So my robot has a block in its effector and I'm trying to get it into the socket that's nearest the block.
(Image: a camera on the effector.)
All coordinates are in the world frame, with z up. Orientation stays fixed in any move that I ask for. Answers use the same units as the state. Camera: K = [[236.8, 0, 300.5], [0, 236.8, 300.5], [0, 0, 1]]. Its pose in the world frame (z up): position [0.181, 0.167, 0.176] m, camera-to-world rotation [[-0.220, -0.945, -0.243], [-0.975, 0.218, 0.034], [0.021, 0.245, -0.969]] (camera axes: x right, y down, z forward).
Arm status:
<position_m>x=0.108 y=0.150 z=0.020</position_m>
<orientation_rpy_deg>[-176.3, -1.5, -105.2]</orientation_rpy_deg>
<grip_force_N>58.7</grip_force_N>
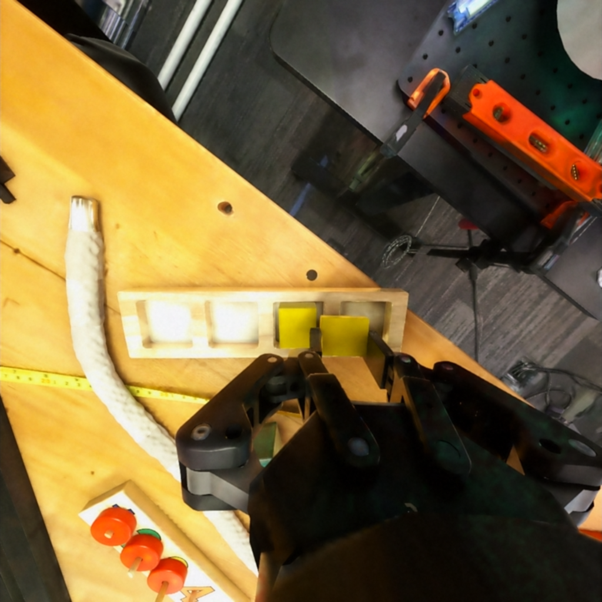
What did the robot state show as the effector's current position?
x=0.108 y=0.150 z=0.020

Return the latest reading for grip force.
58.7 N

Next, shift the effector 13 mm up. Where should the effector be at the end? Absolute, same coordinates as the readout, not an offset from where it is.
x=0.108 y=0.150 z=0.033
